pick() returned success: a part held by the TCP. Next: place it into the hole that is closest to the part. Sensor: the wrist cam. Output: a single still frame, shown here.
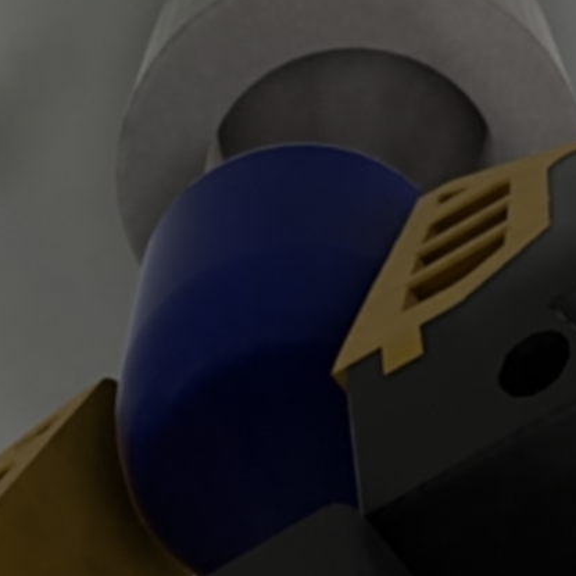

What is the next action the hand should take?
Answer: Move the part 7.3 mm right and 5.2 mm towards the camera. Then guide it straight in.

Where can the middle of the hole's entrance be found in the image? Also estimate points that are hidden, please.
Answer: [353, 184]

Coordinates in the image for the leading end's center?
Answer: [301, 278]

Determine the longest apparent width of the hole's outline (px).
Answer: 296

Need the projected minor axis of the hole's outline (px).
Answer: 264

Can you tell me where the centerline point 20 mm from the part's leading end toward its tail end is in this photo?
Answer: [301, 372]

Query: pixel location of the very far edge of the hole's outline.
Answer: [350, 313]

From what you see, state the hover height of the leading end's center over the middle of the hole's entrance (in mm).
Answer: 16.7

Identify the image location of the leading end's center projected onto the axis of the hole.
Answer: [354, 246]

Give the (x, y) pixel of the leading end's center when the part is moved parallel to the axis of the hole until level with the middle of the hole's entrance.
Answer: [304, 214]
